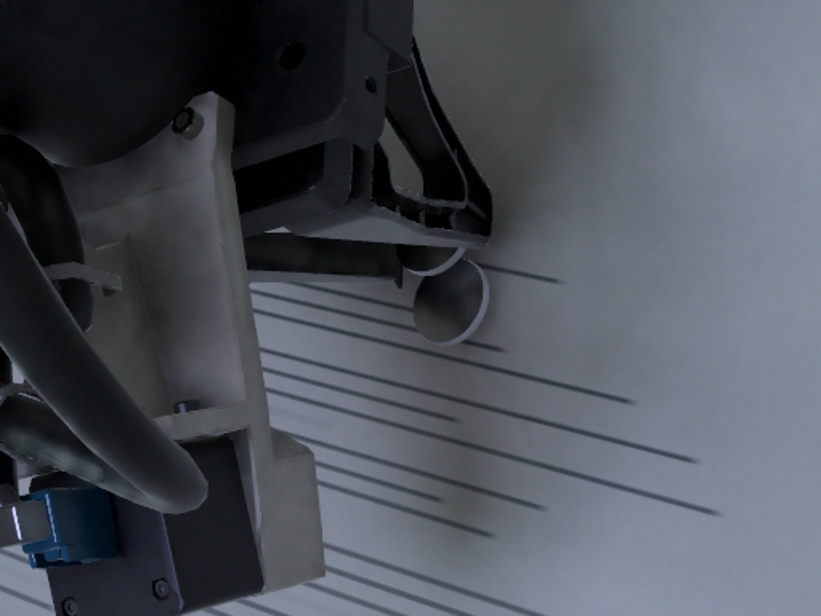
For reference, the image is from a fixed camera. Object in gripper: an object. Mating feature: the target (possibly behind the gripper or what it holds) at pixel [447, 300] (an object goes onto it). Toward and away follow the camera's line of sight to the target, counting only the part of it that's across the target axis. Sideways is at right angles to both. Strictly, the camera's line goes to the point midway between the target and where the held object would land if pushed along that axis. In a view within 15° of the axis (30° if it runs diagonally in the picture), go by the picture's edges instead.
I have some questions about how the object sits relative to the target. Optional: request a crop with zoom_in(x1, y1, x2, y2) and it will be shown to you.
zoom_in(280, 20, 650, 390)
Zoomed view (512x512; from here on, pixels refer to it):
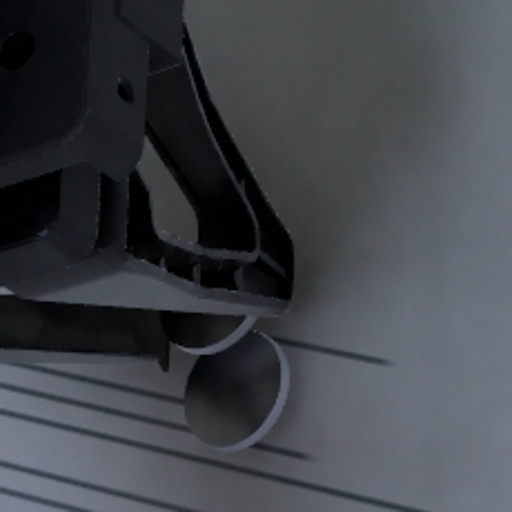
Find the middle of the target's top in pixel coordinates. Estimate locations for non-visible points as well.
x=231, y=387
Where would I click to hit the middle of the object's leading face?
x=220, y=301
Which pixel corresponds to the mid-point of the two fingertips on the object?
x=218, y=303
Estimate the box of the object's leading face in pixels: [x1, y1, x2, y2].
[169, 245, 271, 357]
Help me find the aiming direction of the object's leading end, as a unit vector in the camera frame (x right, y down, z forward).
[0.57, 0.39, 0.72]
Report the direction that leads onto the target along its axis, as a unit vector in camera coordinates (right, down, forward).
[0.62, 0.30, 0.73]
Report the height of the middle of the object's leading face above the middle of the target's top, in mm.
1
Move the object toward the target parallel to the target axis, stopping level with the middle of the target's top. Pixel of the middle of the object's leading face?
x=223, y=302
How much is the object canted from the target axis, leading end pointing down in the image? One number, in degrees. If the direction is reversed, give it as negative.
6.0
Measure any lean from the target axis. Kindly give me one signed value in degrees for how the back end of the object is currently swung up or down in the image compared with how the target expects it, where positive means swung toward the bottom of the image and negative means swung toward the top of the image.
-6.0°
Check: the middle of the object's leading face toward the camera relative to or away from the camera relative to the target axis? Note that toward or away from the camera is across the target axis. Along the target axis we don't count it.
Away
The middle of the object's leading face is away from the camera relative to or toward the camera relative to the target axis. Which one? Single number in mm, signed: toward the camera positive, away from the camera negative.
-10
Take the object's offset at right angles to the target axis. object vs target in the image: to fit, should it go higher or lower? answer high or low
low
